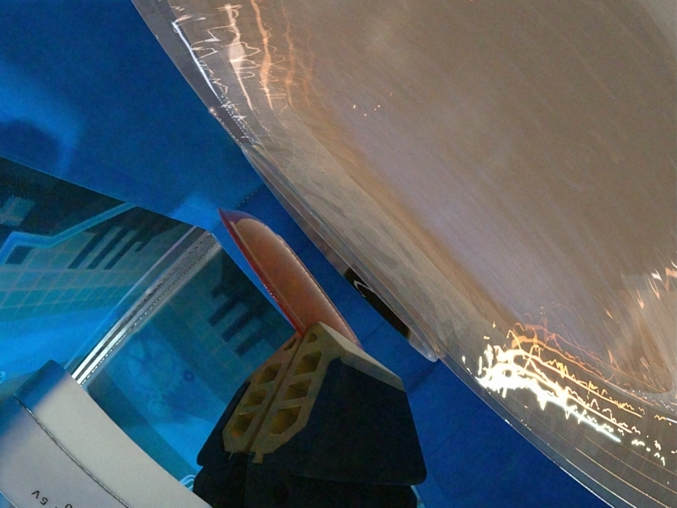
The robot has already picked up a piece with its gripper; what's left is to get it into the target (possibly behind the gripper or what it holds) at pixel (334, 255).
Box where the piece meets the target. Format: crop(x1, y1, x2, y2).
crop(150, 70, 510, 430)
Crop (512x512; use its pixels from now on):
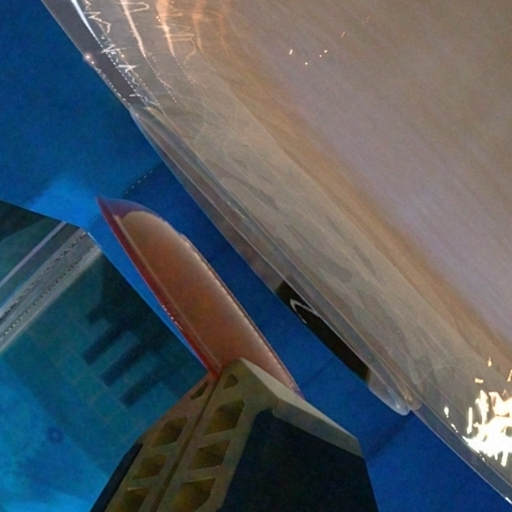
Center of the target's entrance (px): (262, 264)
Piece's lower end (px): (240, 319)
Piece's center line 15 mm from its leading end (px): (211, 340)
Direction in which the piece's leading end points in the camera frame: [0.80, -0.58, 0.18]
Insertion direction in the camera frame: [0.74, -0.67, 0.08]
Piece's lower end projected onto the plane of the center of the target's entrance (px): (277, 285)

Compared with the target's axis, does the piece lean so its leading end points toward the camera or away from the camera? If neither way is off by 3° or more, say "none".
Away

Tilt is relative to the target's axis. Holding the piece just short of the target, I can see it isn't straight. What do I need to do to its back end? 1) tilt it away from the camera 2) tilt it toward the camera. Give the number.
1

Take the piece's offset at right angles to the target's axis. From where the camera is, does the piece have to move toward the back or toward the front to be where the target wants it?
front

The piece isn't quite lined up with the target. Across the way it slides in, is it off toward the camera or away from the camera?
away

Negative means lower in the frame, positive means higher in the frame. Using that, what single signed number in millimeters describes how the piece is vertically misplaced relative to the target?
-10 mm

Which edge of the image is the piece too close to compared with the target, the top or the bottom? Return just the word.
bottom

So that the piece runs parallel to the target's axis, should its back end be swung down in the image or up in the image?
Down

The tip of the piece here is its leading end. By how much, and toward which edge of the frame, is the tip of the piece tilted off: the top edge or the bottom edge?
5.9° toward the bottom edge
